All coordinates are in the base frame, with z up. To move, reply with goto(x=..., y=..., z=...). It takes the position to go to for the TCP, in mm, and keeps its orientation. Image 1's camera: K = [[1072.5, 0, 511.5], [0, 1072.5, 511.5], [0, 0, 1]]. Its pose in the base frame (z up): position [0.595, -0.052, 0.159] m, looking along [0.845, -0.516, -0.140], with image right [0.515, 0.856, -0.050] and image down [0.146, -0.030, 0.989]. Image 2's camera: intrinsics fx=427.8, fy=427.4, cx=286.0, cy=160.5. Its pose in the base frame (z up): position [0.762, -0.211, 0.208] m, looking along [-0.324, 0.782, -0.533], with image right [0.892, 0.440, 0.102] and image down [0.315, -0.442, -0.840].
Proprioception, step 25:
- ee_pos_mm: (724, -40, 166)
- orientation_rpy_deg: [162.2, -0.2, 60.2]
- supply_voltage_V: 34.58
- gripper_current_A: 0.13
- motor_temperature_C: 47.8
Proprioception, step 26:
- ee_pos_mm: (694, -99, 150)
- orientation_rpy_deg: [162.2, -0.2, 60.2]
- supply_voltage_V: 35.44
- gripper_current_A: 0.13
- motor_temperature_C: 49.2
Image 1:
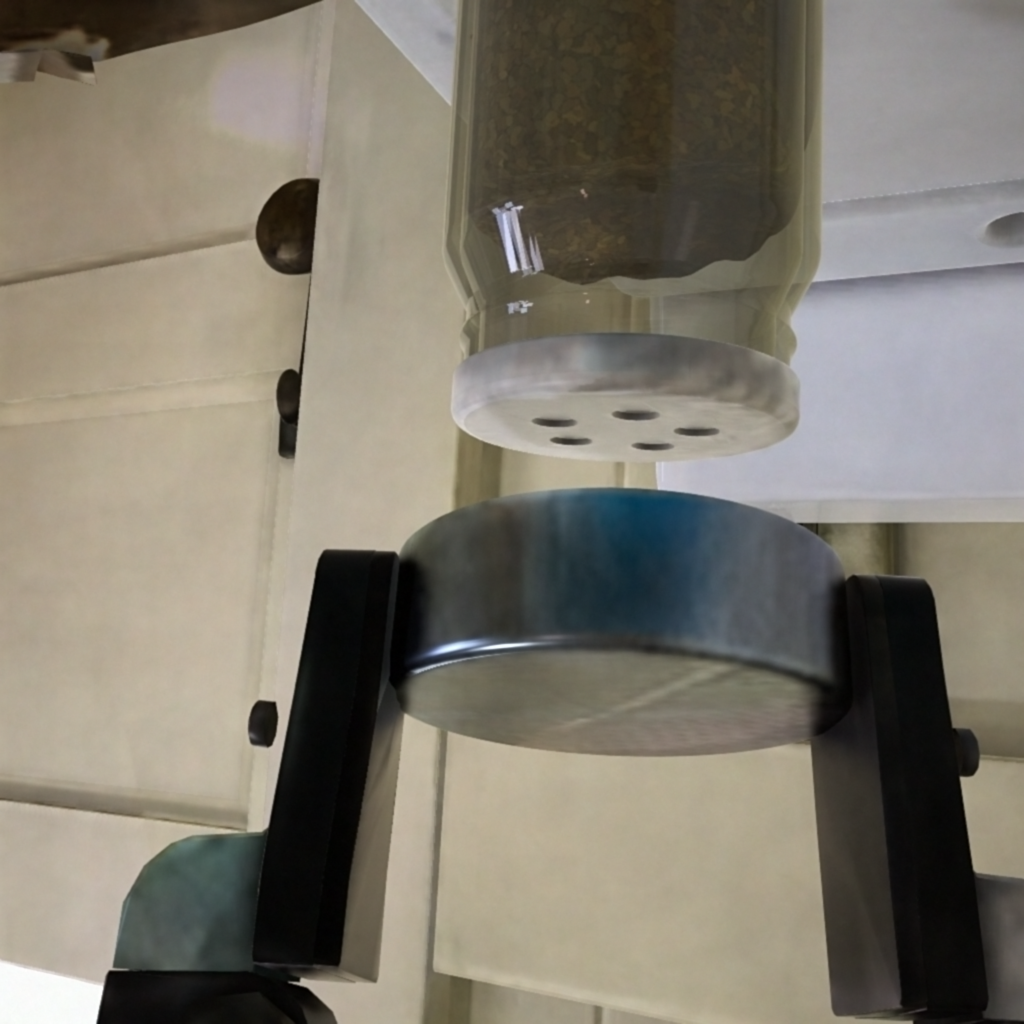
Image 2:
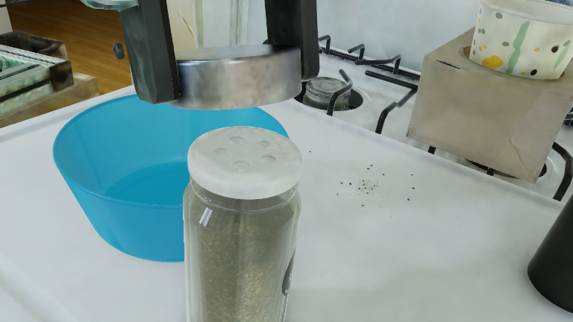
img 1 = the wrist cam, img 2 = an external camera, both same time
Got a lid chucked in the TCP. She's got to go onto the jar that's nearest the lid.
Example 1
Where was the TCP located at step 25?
(724, -40, 166)
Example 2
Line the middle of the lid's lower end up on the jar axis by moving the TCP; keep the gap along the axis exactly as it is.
goto(x=702, y=-103, z=150)
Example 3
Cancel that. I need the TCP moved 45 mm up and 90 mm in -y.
goto(x=694, y=-189, z=195)
